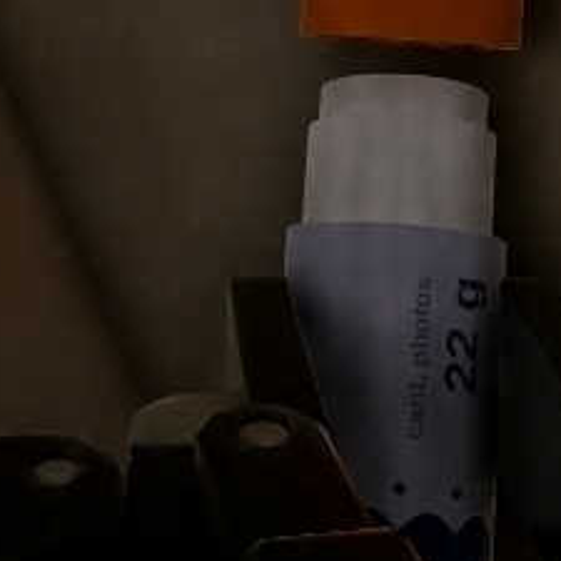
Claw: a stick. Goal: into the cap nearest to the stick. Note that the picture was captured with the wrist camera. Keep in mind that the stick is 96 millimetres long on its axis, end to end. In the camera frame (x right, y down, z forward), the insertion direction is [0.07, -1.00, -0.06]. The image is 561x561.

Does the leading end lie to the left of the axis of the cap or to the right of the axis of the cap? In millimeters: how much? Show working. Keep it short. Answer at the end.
Leading end at (403, 94), cap at (407, 42)
Gap along the axis ≈ 6.6 mm
Pushed straight in, it lands at (408, 42)
Its miss has a component of 0.2 px to the right
Scale that way ≈ 8.15 px/mm
Offset = 0.2 / 8.15 = 0.0 mm
So: 0.0 mm
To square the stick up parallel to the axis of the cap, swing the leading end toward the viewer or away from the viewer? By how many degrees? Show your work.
If it were straight, the stick would be seen about 91° from end-on
It's seen about 77° from end-on
Its tail end leans 91 - 77 = 14° toward the viewer, so its leading end points away from the viewer
So: 14° toward
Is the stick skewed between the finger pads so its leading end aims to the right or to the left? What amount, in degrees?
5° right
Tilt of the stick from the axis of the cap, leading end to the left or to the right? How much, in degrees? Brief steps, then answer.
Leading end at (403, 94)
50 mm back along its center line: (379, 501)
If it were straight, that would be at (371, 483)
The difference has a component of 9.8 px to the right
At about 8.23 px/mm, that's 9.8 / 8.23 = 1.2 mm
Its tail end leans asin(1.2 / 50) = 1° that way, so its leading end points to the left
So: 1° left
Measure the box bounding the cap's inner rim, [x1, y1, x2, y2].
[311, 35, 507, 49]
